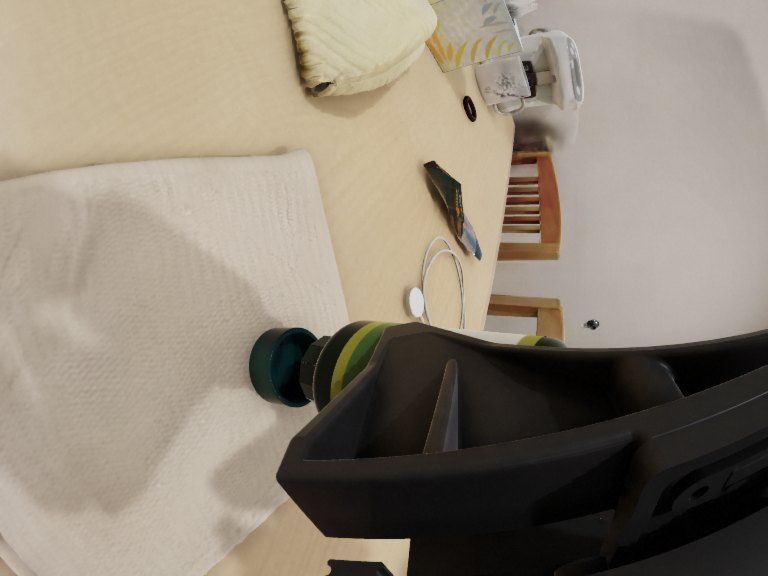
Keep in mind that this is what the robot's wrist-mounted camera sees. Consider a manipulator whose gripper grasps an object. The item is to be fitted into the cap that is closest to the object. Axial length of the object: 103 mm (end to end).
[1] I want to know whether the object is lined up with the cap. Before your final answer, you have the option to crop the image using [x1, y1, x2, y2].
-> [250, 270, 400, 420]
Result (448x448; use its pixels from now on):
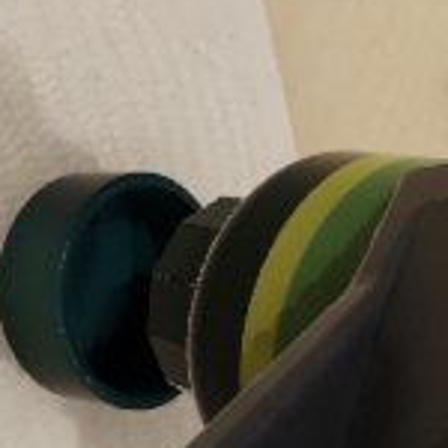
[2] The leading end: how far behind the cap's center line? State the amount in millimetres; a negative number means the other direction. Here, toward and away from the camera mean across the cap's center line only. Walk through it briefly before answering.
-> Leading end at (233, 301), cap at (148, 292)
Gap along the axis ≈ 16.2 mm
Pushed straight in, it lands at (157, 294)
Its miss has a component of 9.4 px away from the viewer
Scale that way ≈ 4.32 px/mm
Offset = 9.4 / 4.32 = 2.2 mm
Final answer: 2.2
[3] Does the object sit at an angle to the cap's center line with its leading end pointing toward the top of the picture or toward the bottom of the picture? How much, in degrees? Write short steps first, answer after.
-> Leading end at (233, 301)
10 mm back along its center line: (277, 312)
If it were straight, that would be at (284, 305)
The difference has a component of 8.3 px toward the bottom of the picture
At about 6.76 px/mm, that's 8.3 / 6.76 = 1.2 mm
Its rear end leans asin(1.2 / 10) = 7° that way, so its leading end points toward the top of the picture
Final answer: Up, 7°
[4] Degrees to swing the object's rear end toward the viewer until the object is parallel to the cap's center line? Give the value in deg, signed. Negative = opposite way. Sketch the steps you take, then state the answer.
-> Leading end at (233, 301)
10 mm back along its center line: (277, 312)
If it were straight, that would be at (284, 305)
The difference has a component of 5.5 px toward the viewer
At about 4.18 px/mm, that's 5.5 / 4.18 = 1.3 mm
Its rear end leans asin(1.3 / 10) = 7° that way, so its leading end points away from the viewer
Final answer: -7
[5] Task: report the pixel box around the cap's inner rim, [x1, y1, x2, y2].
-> [67, 185, 218, 398]
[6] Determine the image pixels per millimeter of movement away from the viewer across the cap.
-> 4.4
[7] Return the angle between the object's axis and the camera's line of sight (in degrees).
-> 43°
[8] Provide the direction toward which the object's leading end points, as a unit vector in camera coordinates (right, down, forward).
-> [-0.76, -0.02, 0.65]
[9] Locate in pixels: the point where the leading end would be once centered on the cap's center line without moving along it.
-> (224, 298)
